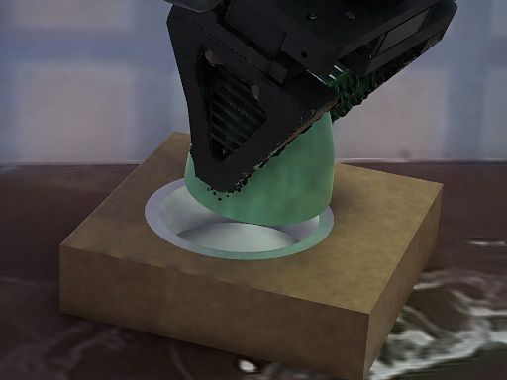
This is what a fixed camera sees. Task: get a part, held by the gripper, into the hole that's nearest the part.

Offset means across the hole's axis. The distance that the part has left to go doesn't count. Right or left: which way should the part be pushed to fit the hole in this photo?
It should be pushed to the left.
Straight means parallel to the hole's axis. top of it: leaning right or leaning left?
right
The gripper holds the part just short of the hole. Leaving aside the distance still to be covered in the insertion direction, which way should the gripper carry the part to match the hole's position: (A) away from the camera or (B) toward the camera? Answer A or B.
B
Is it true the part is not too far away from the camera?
No
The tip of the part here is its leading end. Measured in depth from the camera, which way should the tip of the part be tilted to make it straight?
Toward the camera
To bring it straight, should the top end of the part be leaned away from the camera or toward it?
Lean it 4 degrees away from the camera.
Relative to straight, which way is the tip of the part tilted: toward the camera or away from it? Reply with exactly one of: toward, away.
away
